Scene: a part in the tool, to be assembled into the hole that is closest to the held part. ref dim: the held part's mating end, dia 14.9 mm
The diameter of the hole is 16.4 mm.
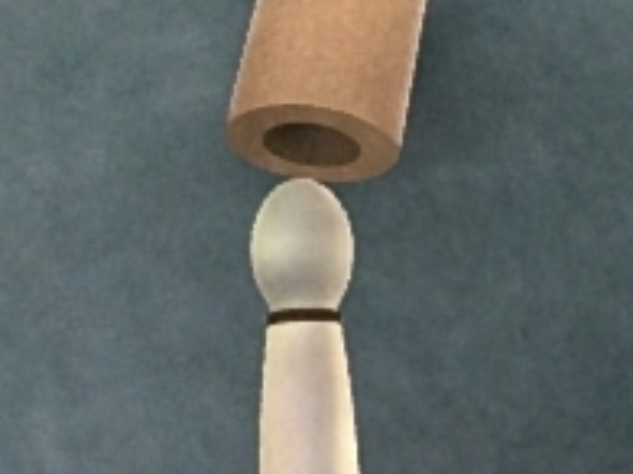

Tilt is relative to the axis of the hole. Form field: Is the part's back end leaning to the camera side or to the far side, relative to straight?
The back end leans 9° to the far side.
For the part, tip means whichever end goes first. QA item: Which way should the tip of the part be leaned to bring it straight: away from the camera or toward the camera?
The tip should be leaned 9° away from the camera.
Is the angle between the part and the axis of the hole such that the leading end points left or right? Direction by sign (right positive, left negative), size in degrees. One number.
-11
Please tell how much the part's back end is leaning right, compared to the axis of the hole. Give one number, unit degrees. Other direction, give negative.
11
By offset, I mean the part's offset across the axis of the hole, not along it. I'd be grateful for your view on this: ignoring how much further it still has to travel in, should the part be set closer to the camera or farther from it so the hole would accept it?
farther
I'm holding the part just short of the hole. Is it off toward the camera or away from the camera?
It's off toward the camera.
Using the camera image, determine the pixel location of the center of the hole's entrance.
(311, 145)
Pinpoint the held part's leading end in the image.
(300, 180)
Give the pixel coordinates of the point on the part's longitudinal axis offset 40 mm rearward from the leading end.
(307, 432)
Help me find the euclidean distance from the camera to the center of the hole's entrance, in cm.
14.8 cm
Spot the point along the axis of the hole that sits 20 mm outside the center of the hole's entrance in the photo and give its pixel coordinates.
(291, 249)
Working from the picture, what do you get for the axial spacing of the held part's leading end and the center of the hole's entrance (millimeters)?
12 mm
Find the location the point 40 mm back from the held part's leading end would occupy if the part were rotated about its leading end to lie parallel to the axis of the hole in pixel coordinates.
(256, 427)
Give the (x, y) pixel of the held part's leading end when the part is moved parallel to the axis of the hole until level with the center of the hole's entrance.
(313, 115)
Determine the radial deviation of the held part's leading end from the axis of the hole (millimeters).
11 mm
